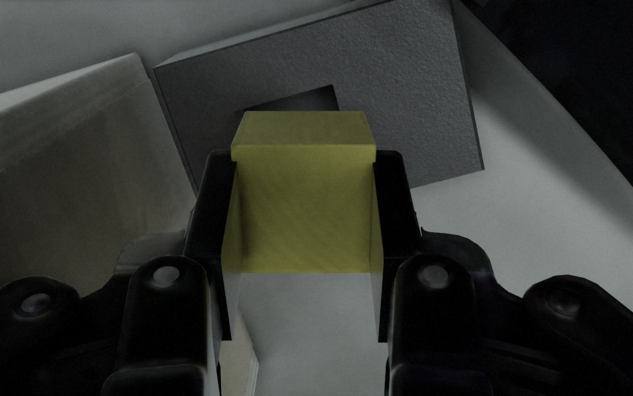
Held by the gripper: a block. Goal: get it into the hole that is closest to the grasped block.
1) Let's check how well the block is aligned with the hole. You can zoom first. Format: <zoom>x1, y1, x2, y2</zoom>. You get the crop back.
<zoom>120, 0, 380, 260</zoom>
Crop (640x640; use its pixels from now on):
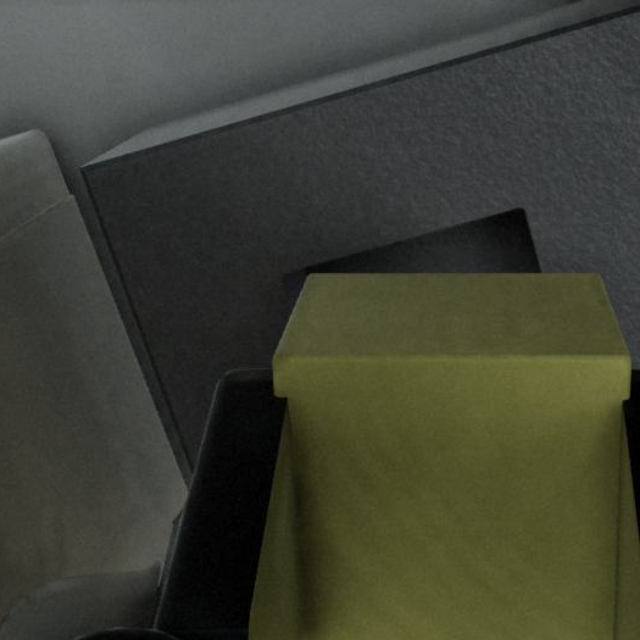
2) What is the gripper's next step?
Roll the block 16° counterclockwise, as seen from its back end. Shift the block 2.8 mm left and 3.9 mm farther from the camera. Then push it straight in.
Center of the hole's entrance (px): (436, 359)
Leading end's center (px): (455, 411)
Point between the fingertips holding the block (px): (453, 449)
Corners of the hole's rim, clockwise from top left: (279, 274), (523, 206), (586, 440), (355, 501)
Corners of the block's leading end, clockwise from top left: (307, 271), (601, 272), (593, 541), (318, 541)
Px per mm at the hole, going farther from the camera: 7.6
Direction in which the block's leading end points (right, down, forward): [-0.01, -0.37, 0.93]
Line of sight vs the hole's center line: 16°
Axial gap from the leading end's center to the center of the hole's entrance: 33.4 mm
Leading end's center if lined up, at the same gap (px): (425, 443)
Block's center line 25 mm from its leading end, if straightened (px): (449, 495)
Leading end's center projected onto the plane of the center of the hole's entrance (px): (461, 332)
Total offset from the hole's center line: 4.8 mm
